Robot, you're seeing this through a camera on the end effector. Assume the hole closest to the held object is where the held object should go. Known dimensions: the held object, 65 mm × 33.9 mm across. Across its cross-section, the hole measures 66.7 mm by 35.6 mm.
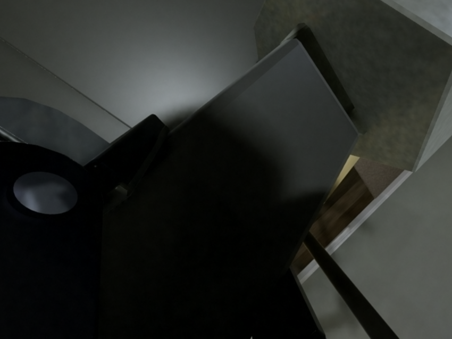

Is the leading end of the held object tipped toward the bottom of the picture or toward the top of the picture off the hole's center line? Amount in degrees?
up, 8 degrees
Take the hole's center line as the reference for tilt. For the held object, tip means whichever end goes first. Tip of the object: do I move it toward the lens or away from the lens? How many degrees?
Toward the lens, 18°
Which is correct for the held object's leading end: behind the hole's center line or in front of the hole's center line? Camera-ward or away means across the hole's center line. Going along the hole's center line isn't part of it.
behind
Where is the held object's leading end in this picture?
(310, 97)
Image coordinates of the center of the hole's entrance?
(319, 88)
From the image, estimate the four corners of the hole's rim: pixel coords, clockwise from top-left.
(304, 17), (370, 136), (329, 131), (276, 47)
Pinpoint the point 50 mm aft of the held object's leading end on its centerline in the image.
(257, 159)
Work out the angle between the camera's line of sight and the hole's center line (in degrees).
59 degrees
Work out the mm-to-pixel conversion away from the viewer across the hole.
1.0
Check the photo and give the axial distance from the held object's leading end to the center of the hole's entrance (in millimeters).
6.7 mm
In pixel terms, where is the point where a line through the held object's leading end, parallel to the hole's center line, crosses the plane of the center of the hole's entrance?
(318, 90)
